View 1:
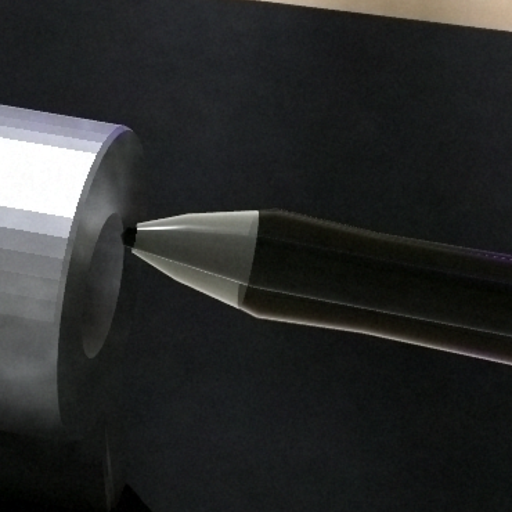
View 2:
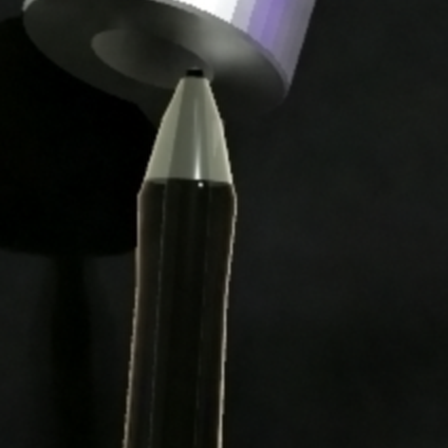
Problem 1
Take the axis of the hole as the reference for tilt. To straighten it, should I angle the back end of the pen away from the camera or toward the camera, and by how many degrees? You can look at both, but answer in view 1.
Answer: Toward the camera, 17 degrees
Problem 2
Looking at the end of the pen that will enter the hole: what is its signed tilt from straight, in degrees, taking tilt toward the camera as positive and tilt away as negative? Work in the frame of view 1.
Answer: 17°
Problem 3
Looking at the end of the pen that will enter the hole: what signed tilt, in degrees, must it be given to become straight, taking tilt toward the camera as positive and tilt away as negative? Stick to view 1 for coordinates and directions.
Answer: -17°
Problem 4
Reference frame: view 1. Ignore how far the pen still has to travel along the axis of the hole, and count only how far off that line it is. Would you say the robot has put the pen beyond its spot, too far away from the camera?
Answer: Yes
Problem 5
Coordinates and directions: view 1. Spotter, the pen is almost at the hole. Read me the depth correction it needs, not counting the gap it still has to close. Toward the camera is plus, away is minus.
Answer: +2.5 mm
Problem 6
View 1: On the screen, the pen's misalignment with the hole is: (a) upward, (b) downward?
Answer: (a) upward
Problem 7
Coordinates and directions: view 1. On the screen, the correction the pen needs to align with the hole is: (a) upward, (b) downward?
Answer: (b) downward
